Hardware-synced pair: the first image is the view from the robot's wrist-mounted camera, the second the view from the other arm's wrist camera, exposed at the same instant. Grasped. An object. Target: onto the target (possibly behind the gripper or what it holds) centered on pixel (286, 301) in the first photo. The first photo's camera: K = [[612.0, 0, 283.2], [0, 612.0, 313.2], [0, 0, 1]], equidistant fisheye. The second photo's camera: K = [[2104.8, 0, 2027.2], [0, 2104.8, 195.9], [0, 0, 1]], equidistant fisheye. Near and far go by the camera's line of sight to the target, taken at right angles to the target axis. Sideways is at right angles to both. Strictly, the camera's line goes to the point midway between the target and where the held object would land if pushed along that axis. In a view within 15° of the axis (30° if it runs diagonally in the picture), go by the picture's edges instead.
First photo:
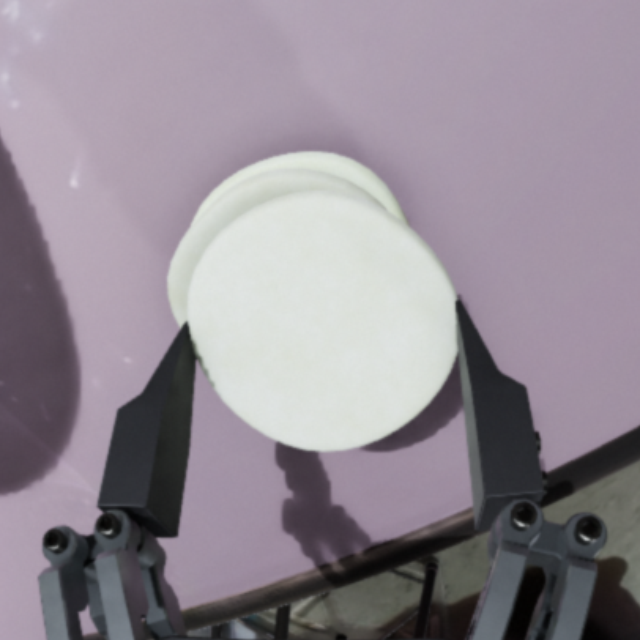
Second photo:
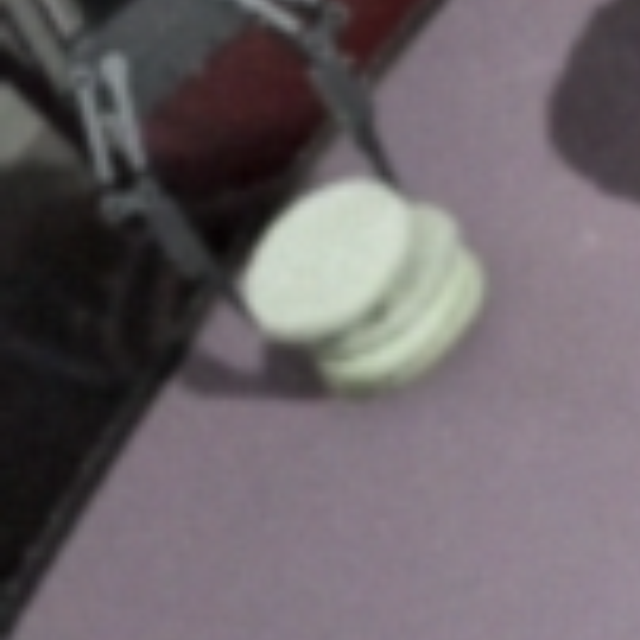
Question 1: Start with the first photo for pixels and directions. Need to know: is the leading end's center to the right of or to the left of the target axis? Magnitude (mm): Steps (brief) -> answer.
Leading end at (323, 322), target at (286, 301)
Gap along the axis ≈ 8.6 mm
Pushed straight on, it lands at (326, 308)
Its miss has a component of 39.7 px to the right
Scale that way ≈ 3.42 px/mm
Offset = 39.7 / 3.42 = 11.6 mm
Answer: right, 11.6 mm

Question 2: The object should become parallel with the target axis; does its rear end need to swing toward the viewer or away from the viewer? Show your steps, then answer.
Leading end at (323, 322)
10 mm back along its center line: (320, 334)
If it were straight, that would be at (319, 339)
The difference has a component of 4.9 px toward the viewer
At about 3.28 px/mm, that's 4.9 / 3.28 = 1.5 mm
Its rear end leans asin(1.5 / 10) = 9° that way, so its leading end points away from the viewer
Answer: away

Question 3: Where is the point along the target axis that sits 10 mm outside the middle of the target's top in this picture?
(281, 317)

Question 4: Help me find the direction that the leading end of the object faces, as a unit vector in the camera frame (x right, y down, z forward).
[0.14, -0.32, 0.94]

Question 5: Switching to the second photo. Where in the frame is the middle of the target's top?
(369, 268)

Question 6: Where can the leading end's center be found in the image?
(333, 267)

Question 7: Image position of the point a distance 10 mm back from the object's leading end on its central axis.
(321, 249)

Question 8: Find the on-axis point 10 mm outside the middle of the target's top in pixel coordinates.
(356, 248)

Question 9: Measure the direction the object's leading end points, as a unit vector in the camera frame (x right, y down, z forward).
[-0.08, 0.67, 0.74]

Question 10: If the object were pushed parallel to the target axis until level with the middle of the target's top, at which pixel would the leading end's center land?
(344, 285)

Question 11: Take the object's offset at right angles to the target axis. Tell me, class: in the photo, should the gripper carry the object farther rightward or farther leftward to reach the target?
It should carry it farther rightward.

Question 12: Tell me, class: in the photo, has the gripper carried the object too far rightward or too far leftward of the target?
It has carried it too far leftward.
